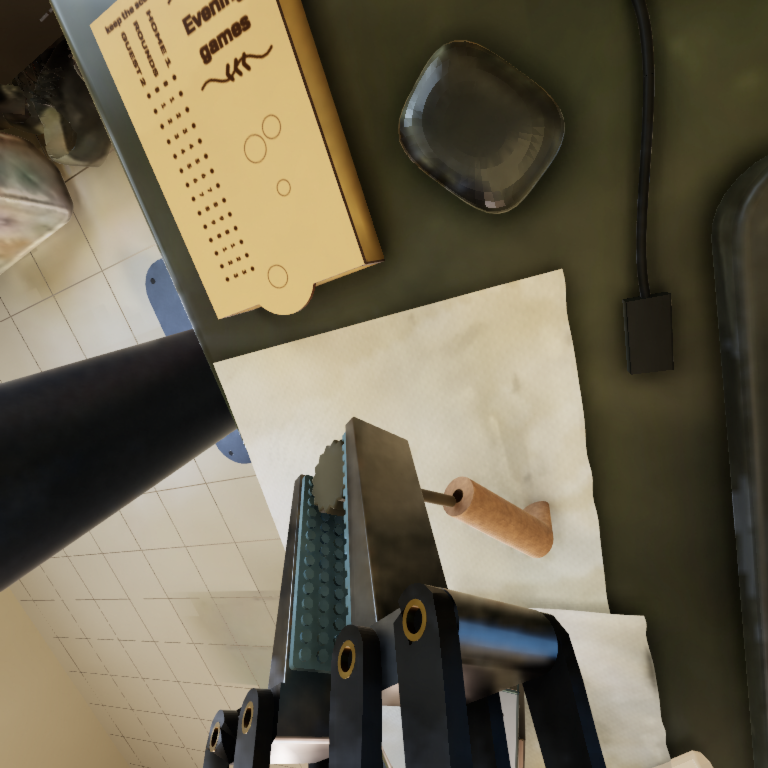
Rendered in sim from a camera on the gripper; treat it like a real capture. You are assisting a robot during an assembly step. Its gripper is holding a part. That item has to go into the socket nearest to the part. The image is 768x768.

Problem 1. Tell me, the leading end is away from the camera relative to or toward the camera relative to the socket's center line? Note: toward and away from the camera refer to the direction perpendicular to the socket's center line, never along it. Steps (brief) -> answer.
Leading end at [452, 501], socket at [457, 495]
Gap along the axis ≈ 2.2 mm
Pushed straight in, it lands at [455, 503]
Its miss has a component of 1.7 px toward the camera
Scale that way ≈ 1.66 px/mm
Offset = 1.7 / 1.66 = 1.0 mm
=> Toward

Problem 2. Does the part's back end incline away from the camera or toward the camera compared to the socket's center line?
Toward

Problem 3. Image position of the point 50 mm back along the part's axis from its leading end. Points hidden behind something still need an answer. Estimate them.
[353, 480]

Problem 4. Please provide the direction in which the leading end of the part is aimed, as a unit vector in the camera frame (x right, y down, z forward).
[0.78, 0.31, 0.54]

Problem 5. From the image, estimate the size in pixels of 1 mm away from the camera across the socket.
1.7

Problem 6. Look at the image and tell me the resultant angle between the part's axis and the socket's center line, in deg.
12°
